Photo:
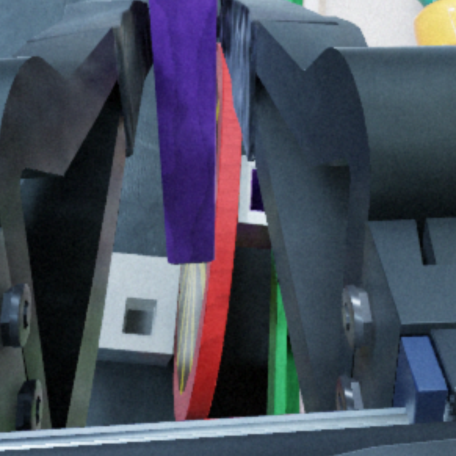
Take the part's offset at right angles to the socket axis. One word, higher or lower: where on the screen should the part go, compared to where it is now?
higher
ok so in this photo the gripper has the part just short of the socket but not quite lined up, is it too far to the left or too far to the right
too far to the right
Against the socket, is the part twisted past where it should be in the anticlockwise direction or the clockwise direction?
anticlockwise
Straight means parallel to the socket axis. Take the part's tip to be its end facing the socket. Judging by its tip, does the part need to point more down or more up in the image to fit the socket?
up
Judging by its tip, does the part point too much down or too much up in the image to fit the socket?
down
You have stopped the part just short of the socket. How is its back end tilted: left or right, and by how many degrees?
Left, 7°
